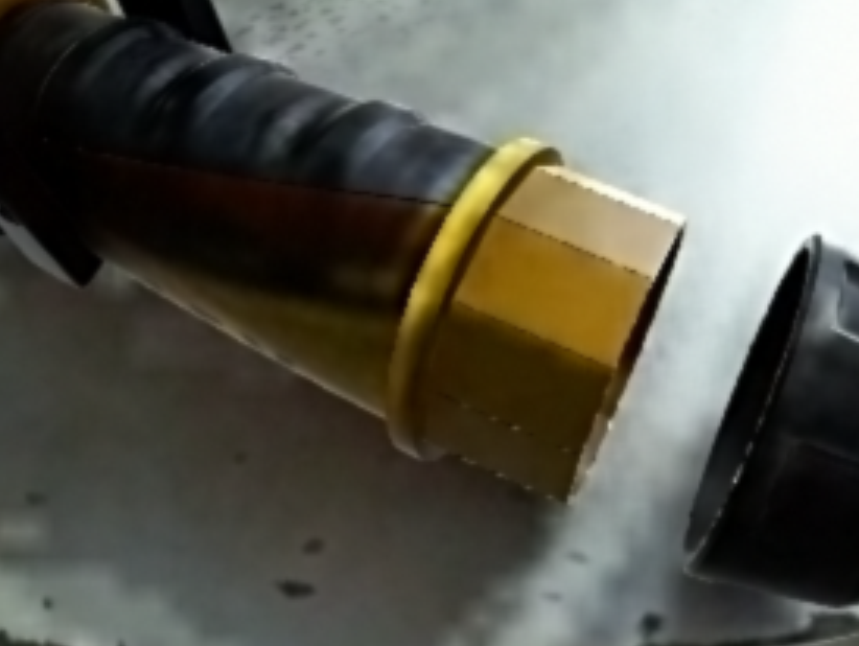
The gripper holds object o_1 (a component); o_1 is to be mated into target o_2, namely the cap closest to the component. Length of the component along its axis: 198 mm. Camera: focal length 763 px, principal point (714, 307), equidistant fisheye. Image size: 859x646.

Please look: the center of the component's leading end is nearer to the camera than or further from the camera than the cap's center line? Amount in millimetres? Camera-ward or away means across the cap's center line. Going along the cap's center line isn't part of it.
Can't tell exactly from this view: somewhere between 6.0 mm nearer and 13.0 mm further. A closer look or another angle would help.

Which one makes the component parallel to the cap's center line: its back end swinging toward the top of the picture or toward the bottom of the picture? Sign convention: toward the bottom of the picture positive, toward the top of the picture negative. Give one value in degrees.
+1

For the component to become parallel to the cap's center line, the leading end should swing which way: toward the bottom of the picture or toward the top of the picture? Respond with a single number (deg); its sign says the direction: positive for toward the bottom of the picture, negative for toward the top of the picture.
-1
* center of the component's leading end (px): (628, 363)
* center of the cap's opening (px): (745, 400)
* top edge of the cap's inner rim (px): (802, 248)
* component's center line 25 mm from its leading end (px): (476, 299)
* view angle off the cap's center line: 84°
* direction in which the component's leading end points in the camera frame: [0.93, 0.38, 0.02]

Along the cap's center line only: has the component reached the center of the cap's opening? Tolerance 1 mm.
no
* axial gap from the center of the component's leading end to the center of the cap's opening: 17.7 mm
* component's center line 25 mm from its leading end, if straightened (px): (475, 301)
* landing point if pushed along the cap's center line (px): (741, 406)
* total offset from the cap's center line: 2.5 mm
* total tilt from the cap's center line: 1°
